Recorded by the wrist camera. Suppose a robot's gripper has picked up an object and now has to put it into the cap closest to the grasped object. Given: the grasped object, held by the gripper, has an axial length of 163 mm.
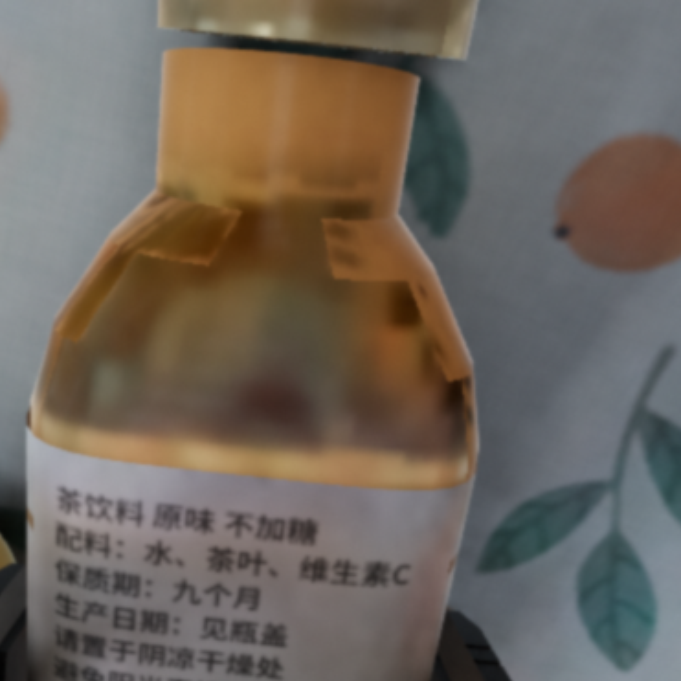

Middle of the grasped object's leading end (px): (290, 68)
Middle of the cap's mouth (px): (310, 43)
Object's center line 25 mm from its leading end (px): (271, 246)
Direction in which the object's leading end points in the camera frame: [0.10, -0.96, -0.28]
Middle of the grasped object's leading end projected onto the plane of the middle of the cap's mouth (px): (293, 42)
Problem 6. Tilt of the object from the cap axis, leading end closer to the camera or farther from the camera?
Farther
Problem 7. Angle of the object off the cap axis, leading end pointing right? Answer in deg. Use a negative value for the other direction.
0
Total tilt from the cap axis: 6°
